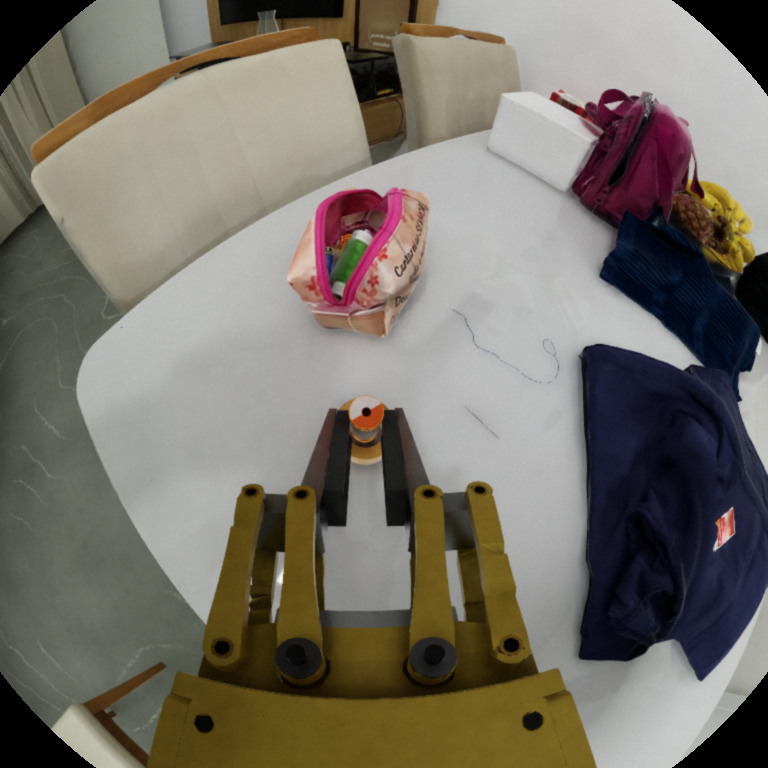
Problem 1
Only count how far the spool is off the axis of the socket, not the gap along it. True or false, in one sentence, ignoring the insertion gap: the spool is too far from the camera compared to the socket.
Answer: False, it is not too far from the camera.

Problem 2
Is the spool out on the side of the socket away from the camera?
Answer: No

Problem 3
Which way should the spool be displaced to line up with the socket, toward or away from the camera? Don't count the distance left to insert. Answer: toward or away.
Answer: away

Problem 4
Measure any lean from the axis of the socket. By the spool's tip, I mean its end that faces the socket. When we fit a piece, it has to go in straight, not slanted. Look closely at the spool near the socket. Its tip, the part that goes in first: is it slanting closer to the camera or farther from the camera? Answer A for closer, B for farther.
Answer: B

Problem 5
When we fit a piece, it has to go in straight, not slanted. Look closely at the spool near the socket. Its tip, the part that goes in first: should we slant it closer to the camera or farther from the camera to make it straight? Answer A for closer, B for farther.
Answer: A

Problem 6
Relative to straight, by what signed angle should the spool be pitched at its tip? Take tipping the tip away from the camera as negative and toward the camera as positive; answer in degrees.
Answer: +7°
